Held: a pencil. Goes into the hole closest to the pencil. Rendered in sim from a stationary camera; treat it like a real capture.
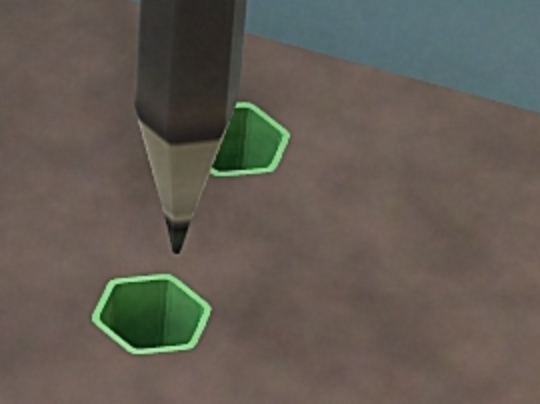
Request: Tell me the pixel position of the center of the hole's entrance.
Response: (151, 313)
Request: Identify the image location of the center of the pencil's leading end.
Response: (176, 251)
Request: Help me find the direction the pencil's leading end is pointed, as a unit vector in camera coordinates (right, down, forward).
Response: [-0.16, 0.66, 0.73]
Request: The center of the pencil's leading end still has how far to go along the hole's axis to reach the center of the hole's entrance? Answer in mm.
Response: 7.8 mm
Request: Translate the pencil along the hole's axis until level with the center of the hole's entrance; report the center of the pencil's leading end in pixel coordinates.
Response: (170, 325)
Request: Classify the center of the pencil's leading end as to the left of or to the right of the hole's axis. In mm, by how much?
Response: 1.4 mm right
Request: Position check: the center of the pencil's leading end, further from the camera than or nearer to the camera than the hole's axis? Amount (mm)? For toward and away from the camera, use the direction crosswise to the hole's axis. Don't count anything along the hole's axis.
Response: 1.1 mm nearer
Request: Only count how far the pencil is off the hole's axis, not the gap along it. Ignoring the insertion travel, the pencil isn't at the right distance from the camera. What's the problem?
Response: It's too close to the camera.
